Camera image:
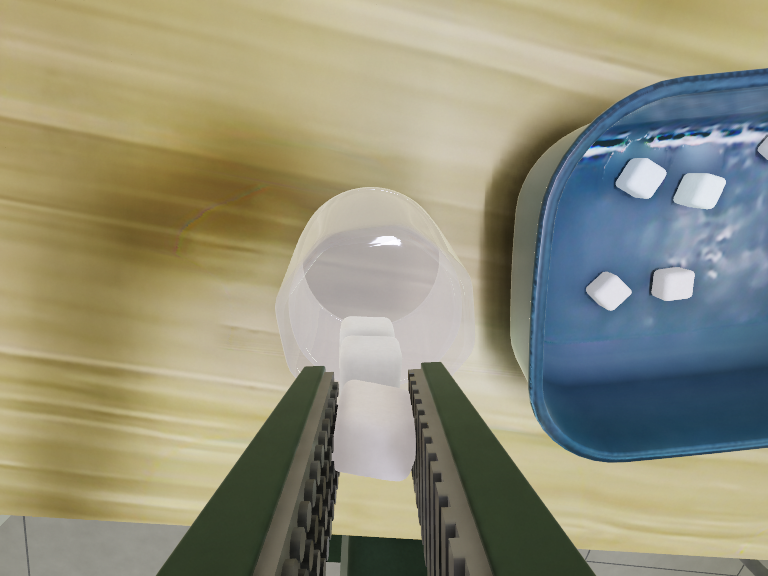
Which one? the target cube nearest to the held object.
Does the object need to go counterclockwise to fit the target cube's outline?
Yes
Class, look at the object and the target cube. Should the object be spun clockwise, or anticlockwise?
anticlockwise
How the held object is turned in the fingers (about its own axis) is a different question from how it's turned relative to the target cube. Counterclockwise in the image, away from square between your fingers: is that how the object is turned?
No
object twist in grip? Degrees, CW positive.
+15°
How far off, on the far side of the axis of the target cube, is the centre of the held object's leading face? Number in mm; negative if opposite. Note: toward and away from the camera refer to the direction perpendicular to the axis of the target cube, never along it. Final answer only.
-2.1
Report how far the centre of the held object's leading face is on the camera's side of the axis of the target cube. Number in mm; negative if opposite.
2.1
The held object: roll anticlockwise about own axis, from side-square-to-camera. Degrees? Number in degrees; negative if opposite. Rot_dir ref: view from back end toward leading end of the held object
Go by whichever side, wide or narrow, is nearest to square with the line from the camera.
-14
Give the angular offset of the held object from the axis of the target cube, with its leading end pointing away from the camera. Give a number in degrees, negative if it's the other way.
1
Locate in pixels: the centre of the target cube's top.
[370, 381]
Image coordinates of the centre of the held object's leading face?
[374, 404]
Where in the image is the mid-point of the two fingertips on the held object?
[374, 421]
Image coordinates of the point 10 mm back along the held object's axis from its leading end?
[375, 433]
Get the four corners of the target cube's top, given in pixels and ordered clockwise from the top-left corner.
[342, 354], [401, 356], [397, 407], [340, 406]
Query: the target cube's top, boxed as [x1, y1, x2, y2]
[340, 354, 401, 407]
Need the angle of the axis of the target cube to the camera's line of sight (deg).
31
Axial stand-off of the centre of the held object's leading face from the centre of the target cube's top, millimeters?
13.2 mm
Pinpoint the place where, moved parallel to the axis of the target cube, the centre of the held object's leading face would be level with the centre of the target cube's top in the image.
[373, 374]
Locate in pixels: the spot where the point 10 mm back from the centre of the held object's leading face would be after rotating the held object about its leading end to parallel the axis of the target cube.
[376, 434]
